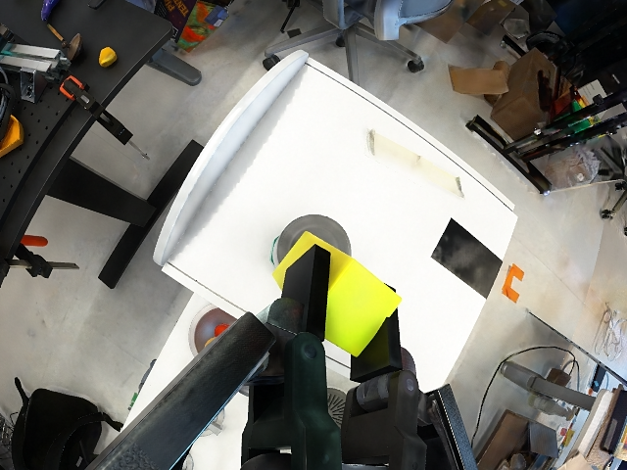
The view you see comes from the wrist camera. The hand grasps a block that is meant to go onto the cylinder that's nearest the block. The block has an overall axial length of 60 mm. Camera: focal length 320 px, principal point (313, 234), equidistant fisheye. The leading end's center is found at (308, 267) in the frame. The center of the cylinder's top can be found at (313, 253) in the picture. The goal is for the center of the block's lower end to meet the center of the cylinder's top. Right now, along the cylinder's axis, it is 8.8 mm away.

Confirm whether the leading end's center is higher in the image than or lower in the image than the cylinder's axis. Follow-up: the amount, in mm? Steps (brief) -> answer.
Leading end at (308, 267), cylinder at (313, 253)
Gap along the axis ≈ 8.8 mm
Pushed straight on, it lands at (306, 267)
Its miss has a component of 14.4 px toward the bottom of the picture
Scale that way ≈ 1.78 px/mm
Offset = 14.4 / 1.78 = 8.1 mm
Final answer: lower, 8.1 mm
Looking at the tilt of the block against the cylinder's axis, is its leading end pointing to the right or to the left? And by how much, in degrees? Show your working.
Leading end at (308, 267)
50 mm back along its center line: (345, 302)
If it were straight, that would be at (328, 270)
The difference has a component of 18.3 px to the right
At about 2.52 px/mm, that's 18.3 / 2.52 = 7.3 mm
Its tail end leans asin(7.3 / 50) = 8° that way, so its leading end points to the left
Final answer: left, 8°
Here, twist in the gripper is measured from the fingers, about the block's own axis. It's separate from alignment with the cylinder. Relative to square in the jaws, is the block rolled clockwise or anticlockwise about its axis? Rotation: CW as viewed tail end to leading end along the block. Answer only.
clockwise
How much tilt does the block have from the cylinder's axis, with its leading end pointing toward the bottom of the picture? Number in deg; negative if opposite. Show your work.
Leading end at (308, 267)
50 mm back along its center line: (345, 302)
If it were straight, that would be at (328, 270)
The difference has a component of 32.9 px toward the bottom of the picture
At about 2.58 px/mm, that's 32.9 / 2.58 = 12.8 mm
Its tail end leans asin(12.8 / 50) = 15° that way, so its leading end points toward the top of the picture
Final answer: -15
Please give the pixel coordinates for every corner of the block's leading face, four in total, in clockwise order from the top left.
(305, 229), (344, 261), (311, 302), (270, 274)
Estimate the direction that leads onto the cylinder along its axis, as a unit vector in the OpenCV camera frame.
[-0.16, 0.08, 0.98]
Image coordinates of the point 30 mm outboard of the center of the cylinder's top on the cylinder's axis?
(324, 251)
